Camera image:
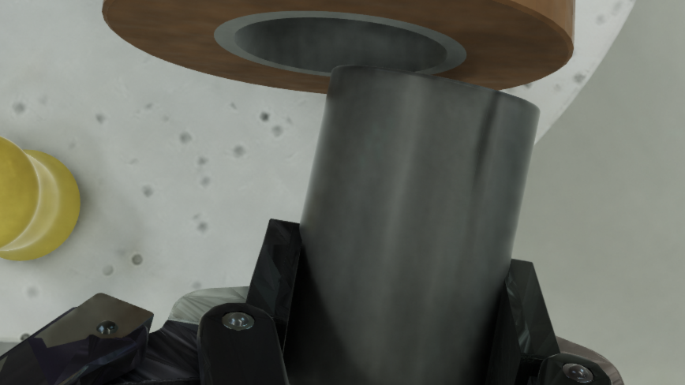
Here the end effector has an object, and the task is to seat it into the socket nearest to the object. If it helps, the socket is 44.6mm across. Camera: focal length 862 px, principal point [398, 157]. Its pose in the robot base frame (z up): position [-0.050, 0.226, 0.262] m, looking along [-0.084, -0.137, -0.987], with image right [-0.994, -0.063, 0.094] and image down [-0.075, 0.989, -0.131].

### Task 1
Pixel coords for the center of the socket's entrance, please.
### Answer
[341, 49]

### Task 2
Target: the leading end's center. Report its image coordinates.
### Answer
[436, 89]

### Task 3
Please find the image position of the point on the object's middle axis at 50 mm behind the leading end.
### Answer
[387, 328]

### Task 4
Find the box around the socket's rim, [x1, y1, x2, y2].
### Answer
[233, 17, 447, 74]

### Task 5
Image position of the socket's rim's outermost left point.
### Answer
[234, 42]

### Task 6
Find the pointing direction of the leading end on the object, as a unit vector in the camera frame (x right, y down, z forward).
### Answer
[0.20, -0.98, 0.03]

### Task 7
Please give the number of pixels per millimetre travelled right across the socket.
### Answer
4.8

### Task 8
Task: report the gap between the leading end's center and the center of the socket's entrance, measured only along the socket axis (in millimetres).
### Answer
8 mm

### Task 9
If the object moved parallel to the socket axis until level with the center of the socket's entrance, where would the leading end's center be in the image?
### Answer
[438, 52]

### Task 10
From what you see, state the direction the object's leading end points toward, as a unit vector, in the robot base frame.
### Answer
[-0.13, -0.98, 0.12]

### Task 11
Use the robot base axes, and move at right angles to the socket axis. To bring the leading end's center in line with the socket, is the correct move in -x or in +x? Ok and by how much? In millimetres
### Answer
+x, 20 mm

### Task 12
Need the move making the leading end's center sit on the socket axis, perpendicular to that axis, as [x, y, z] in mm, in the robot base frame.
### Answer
[20.0, 0.0, -4.1]

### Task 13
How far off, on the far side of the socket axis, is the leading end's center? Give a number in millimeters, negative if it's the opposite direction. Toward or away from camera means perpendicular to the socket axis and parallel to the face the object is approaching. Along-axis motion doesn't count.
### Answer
-3

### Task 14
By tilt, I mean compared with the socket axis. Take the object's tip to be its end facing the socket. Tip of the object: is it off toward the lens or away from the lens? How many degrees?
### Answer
Toward the lens, 6°

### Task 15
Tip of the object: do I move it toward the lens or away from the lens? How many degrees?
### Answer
Away from the lens, 6°

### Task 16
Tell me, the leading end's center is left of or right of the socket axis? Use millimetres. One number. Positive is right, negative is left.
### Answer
20

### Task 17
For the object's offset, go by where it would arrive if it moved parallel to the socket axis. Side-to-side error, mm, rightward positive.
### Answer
20 mm

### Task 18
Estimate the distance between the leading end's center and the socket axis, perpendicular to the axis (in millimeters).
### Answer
20 mm
